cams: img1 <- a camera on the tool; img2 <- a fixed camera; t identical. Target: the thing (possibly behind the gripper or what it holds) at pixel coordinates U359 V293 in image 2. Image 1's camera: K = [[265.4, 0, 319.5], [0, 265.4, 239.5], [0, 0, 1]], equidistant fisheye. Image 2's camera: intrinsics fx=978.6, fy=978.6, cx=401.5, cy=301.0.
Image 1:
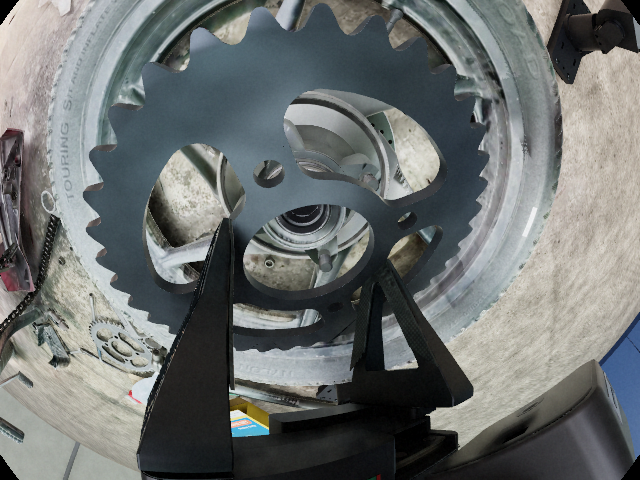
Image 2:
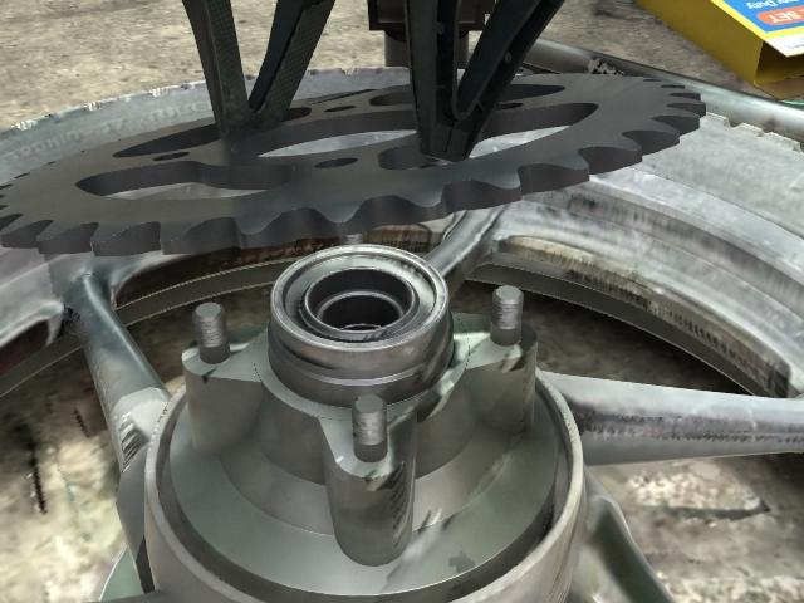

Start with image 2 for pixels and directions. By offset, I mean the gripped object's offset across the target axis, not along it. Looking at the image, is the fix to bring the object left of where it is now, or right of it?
The fix is to bring it right.
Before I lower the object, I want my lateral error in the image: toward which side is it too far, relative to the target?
The left.
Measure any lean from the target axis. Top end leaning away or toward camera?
away
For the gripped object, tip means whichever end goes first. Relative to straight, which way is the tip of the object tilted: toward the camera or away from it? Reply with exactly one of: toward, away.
toward
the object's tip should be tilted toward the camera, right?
no
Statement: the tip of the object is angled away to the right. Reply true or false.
true
